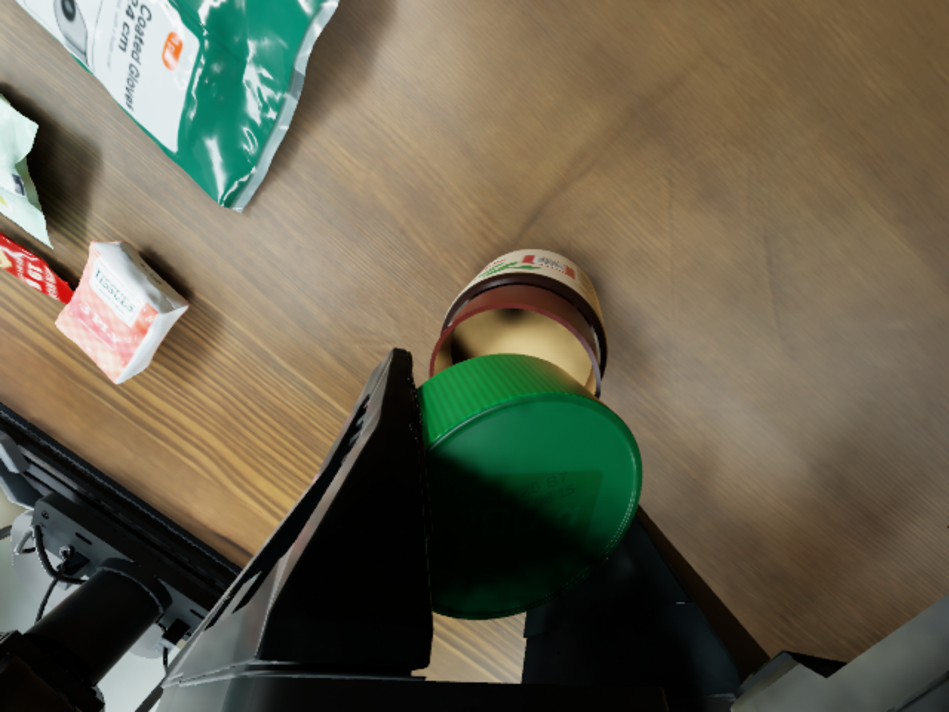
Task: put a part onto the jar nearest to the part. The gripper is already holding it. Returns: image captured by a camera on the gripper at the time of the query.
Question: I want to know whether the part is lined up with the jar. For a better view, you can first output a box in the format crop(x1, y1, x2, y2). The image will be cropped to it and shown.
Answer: crop(300, 230, 770, 700)
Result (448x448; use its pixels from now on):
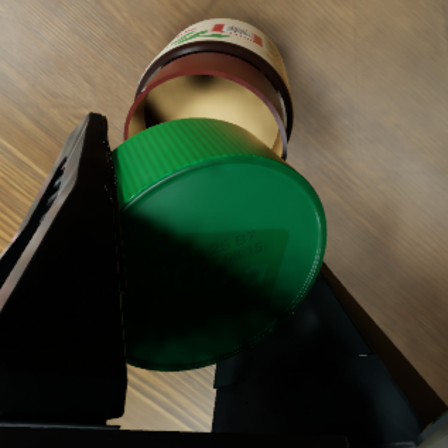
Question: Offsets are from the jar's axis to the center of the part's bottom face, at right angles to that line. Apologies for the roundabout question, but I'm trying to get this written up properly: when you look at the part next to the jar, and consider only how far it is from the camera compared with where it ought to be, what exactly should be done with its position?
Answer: Move it closer to the camera
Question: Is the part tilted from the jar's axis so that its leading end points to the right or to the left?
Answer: left
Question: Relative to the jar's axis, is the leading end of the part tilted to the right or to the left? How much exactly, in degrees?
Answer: 27° left
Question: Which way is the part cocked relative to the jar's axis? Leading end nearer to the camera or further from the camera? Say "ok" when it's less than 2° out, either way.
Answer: further
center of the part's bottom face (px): (184, 219)
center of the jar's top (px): (201, 148)
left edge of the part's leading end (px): (72, 216)
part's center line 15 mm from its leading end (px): (201, 251)
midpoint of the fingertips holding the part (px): (182, 169)
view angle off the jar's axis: 30°
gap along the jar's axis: 27.1 mm
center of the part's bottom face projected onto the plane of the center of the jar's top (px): (196, 172)
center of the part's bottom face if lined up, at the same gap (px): (189, 192)
